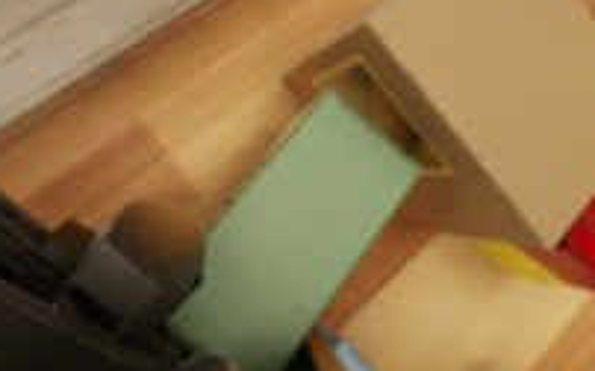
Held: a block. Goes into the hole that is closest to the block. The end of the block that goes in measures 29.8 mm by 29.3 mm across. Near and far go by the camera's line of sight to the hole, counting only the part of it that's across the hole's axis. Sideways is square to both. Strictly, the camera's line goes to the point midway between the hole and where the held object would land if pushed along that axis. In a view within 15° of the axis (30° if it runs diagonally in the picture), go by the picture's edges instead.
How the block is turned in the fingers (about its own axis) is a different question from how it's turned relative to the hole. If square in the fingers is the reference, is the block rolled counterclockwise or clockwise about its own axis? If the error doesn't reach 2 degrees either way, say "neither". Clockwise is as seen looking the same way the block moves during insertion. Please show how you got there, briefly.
Across its leading end, its midline runs from (316, 97) to (403, 174)
Square in the fingers, that would run from (318, 96) to (401, 174)
So it's rolled about 6° counterclockwise
Final answer: counterclockwise

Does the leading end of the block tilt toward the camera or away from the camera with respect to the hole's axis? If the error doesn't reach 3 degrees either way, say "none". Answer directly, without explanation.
none

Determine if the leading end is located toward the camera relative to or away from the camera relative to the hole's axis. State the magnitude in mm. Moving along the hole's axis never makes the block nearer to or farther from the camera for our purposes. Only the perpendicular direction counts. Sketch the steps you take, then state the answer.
Leading end at (360, 136), hole at (376, 122)
Gap along the axis ≈ 6.8 mm
Pushed straight in, it lands at (378, 118)
Its miss has a component of 3.8 px toward the camera
Scale that way ≈ 1.41 px/mm
Offset = 3.8 / 1.41 = 2.7 mm
Final answer: 2.7 mm toward

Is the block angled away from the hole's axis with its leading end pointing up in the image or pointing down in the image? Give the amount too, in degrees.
7 degrees up

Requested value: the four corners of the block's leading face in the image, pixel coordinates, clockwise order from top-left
(303, 109), (332, 83), (427, 167), (383, 179)

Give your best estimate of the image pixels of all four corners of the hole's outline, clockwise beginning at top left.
(317, 84), (360, 62), (446, 168), (390, 171)

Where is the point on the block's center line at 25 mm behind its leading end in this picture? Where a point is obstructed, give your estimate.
(298, 214)

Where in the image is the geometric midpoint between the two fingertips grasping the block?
(222, 303)

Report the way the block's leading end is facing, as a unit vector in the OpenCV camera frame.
[0.59, -0.71, 0.38]

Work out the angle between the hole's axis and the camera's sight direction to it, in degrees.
69

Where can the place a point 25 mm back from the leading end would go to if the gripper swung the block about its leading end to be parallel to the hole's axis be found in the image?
(288, 205)
